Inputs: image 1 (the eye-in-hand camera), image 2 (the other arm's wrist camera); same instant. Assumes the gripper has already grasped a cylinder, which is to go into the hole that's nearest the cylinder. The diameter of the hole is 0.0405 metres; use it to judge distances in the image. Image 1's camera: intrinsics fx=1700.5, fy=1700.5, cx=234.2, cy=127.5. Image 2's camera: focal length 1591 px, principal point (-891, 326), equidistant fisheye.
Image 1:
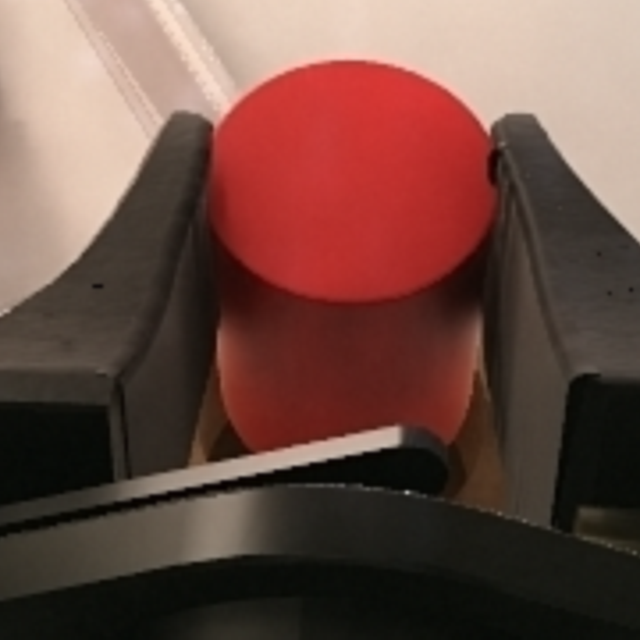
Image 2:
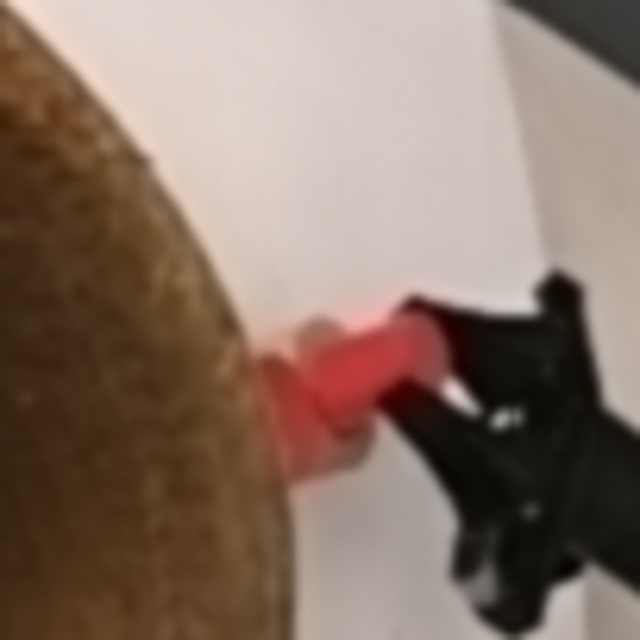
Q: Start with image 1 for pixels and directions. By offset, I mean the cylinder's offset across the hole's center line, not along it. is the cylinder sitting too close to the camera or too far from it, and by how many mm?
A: too far from the camera, 3.6 mm
